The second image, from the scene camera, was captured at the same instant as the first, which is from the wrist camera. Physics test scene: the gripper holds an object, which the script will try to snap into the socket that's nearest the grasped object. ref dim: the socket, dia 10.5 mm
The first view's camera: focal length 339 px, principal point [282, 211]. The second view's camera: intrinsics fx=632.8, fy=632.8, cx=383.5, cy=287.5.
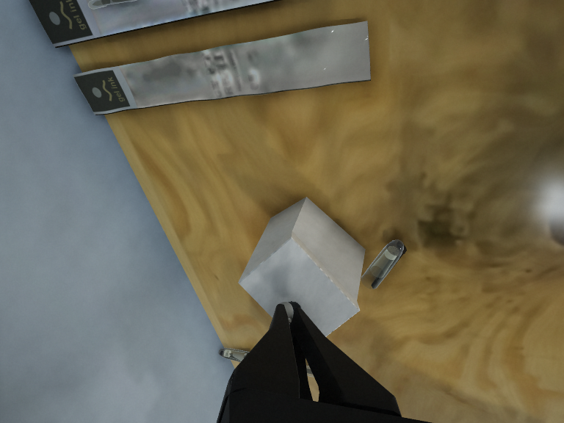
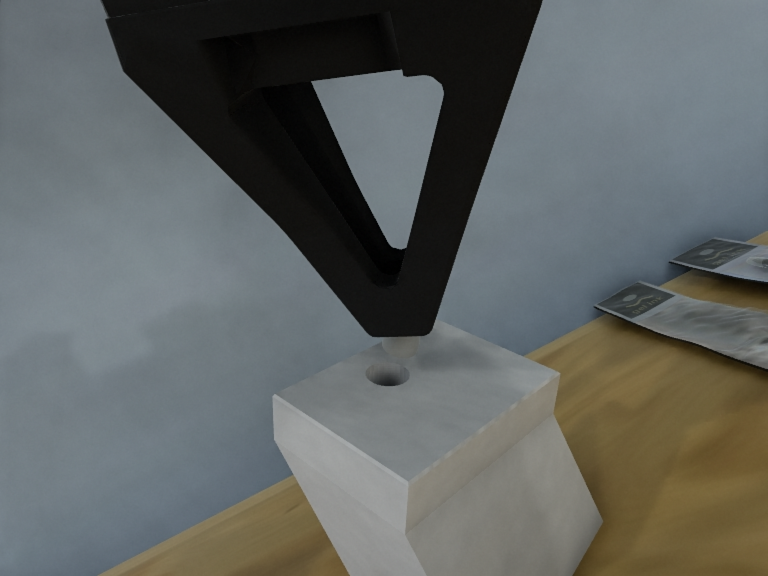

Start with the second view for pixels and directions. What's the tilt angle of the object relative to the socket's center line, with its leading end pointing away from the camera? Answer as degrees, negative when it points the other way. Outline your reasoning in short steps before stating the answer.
Leading end at [399, 345]
10 mm back along its center line: [408, 313]
If it were straight, that would be at [402, 308]
The difference has a component of 3.5 px toward the camera
At about 1.92 px/mm, that's 3.5 / 1.92 = 1.8 mm
Its rear end leans asin(1.8 / 10) = 10° that way, so its leading end points away from the camera
=> 10
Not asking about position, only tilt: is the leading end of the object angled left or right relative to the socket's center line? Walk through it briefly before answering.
Leading end at [399, 345]
10 mm back along its center line: [408, 313]
If it were straight, that would be at [402, 308]
The difference has a component of 6.3 px right
At about 4.33 px/mm, that's 6.3 / 4.33 = 1.5 mm
Its rear end leans asin(1.5 / 10) = 9° that way, so its leading end points left
=> Left
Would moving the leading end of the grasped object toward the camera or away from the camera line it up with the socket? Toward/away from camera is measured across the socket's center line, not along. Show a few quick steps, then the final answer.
The second view: leading end at [399, 345], socket at [387, 373]
The first view: leading end at [284, 309], socket at [292, 310]
Let g be the gap along the axis, d the offset away from the second view's camera, and s the offset to the right in the second view
s ≈ 2.5 mm
In the second view it looks 6.8 mm out along the axis: 0.85 g + 0.53 d - 0.01 s = 6.8
In the first view it looks -4.0 mm across the axis (right is positive): -1.0 d + 0.06 s = -4.0
Solving: g = 5.4 mm, d = 4.2 mm
=> Toward
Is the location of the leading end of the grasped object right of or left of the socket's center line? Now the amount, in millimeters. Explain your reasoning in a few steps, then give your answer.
Leading end at [399, 345], socket at [387, 373]
Gap along the axis ≈ 5.4 mm
Pushed straight in, it lands at [398, 365]
Its miss has a component of 10.6 px right
Scale that way ≈ 4.18 px/mm
Offset = 10.6 / 4.18 = 2.5 mm
=> Right, 2.5 mm
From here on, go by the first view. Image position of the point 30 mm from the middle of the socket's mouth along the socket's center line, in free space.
[289, 341]
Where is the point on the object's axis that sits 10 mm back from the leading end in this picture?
[287, 316]
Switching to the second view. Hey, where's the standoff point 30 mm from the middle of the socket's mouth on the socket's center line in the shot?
[393, 255]
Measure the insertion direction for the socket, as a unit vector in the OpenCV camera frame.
[-0.04, 0.91, 0.41]
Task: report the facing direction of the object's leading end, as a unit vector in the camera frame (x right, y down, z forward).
[-0.18, 0.80, 0.57]
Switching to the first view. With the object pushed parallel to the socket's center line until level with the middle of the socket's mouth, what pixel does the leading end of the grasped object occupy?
[285, 304]
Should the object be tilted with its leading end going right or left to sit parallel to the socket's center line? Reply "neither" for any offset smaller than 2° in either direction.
Right
